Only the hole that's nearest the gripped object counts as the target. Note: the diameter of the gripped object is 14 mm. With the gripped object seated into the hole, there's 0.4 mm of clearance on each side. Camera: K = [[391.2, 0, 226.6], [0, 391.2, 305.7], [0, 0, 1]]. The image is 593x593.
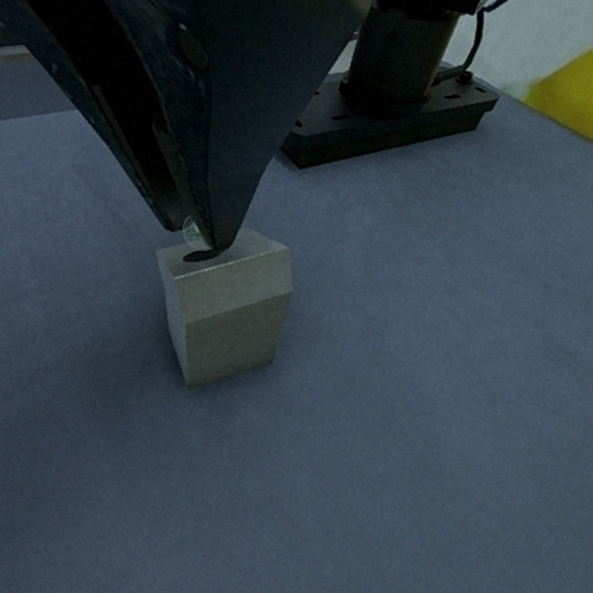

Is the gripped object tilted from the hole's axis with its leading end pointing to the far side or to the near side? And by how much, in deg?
far side, 2 deg
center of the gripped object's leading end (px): (206, 249)
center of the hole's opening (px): (202, 255)
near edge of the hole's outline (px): (203, 261)
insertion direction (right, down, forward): [0.17, 0.89, 0.41]
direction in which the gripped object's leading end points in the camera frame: [0.16, 0.88, 0.44]
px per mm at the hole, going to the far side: 0.8
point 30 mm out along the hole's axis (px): (184, 170)
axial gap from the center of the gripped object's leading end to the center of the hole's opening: 2.6 mm
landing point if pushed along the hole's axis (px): (207, 256)
